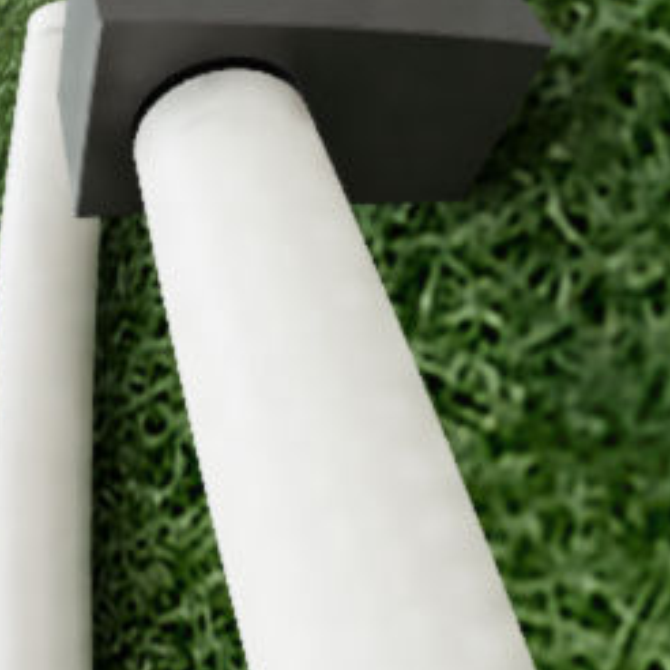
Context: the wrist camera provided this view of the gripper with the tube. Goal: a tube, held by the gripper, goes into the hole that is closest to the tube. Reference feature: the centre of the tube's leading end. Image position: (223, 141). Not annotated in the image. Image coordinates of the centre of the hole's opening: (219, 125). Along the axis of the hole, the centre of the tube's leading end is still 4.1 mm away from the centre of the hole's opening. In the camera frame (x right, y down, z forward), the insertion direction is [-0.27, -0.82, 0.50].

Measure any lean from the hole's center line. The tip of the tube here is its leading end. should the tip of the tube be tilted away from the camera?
no
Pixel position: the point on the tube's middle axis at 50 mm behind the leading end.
(301, 391)
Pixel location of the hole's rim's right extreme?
(304, 99)
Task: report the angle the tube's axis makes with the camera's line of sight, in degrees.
42°
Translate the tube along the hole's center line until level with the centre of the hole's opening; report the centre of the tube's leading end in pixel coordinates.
(218, 124)
